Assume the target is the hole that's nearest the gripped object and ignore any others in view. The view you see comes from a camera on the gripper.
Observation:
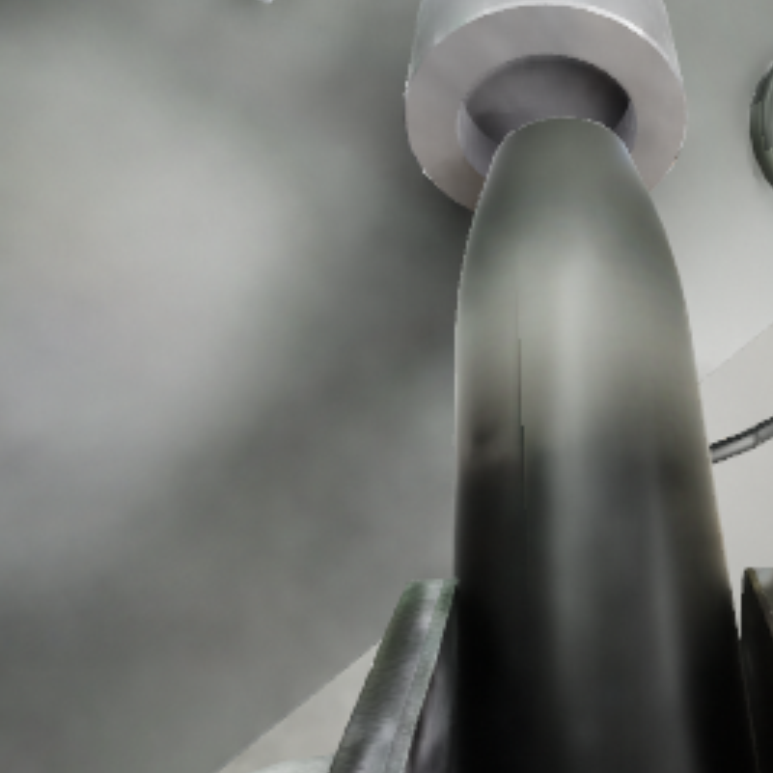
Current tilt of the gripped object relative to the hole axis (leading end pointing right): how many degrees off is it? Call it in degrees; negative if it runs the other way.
-1
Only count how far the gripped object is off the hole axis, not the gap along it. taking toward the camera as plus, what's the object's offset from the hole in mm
-3 mm
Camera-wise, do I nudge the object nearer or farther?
nearer
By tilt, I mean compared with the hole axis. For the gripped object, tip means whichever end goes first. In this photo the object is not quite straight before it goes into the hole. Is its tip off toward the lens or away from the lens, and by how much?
Toward the lens, 11°
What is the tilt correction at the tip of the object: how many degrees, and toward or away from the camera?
11° away from the camera
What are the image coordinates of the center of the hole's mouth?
(548, 133)
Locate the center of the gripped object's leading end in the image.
(560, 156)
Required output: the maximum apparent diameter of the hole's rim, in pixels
181 px
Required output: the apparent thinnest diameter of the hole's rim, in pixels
143 px
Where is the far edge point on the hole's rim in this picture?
(551, 198)
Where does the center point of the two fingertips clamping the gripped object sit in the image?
(598, 632)
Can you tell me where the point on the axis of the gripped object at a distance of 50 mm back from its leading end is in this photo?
(579, 409)
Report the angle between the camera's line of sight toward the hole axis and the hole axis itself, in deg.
39 degrees
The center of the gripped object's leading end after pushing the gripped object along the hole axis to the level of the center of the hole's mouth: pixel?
(560, 146)
